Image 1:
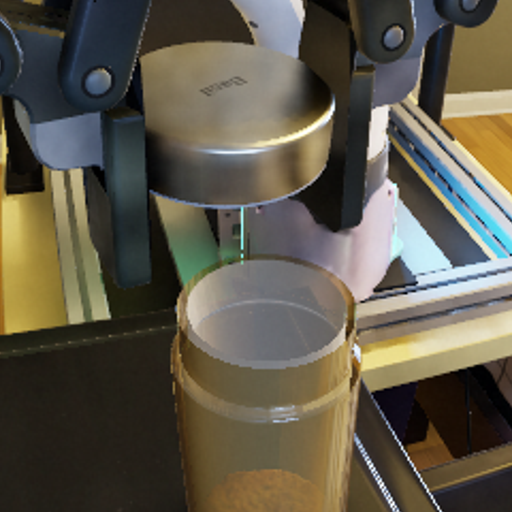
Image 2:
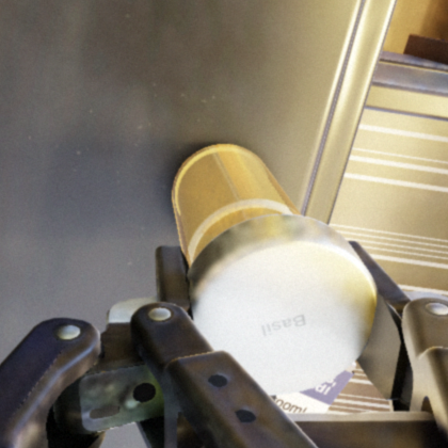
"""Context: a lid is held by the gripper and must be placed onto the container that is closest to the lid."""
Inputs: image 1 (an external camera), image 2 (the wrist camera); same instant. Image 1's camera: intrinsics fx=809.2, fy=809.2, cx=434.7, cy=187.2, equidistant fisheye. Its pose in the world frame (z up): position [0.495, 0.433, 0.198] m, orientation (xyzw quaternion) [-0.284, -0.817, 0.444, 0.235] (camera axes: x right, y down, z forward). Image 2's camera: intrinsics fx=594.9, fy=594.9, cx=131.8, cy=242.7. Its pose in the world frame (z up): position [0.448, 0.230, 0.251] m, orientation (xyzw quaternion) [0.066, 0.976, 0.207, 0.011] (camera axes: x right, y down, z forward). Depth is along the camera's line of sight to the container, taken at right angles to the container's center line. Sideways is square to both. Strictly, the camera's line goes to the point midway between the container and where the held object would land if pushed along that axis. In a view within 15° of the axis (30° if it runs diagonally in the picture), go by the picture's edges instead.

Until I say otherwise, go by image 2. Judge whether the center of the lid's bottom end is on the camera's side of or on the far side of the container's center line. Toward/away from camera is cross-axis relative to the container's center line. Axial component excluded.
Camera's side

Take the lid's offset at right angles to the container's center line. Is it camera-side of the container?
Yes.

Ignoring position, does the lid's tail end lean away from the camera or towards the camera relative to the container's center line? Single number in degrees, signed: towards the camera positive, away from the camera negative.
-4

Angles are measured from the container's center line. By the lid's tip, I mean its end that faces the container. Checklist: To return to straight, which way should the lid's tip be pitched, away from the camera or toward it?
The tip should be pitched 4° away from the camera.

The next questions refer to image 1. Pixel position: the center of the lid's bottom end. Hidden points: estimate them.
[220, 144]

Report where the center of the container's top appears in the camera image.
[266, 345]

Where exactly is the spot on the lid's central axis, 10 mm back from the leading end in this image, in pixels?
[222, 101]

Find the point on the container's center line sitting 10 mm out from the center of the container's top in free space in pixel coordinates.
[266, 311]

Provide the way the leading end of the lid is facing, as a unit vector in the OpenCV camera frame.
[-0.18, 0.82, 0.54]

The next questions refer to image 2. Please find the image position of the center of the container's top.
[252, 263]

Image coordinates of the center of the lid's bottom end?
[271, 293]

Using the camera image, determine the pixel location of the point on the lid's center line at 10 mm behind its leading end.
[280, 316]

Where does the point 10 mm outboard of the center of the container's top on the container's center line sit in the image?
[258, 277]

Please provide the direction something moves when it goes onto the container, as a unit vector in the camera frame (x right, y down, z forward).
[-0.01, -0.41, 0.91]

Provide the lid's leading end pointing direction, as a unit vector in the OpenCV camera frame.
[-0.01, -0.48, 0.88]

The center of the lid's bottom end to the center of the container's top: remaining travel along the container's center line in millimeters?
44.9 mm

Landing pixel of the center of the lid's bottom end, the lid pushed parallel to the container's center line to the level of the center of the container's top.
[240, 225]

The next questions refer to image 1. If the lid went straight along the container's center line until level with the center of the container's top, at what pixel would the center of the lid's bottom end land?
[222, 316]

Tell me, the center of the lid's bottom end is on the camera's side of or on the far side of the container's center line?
Far side

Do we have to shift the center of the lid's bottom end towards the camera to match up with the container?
Yes
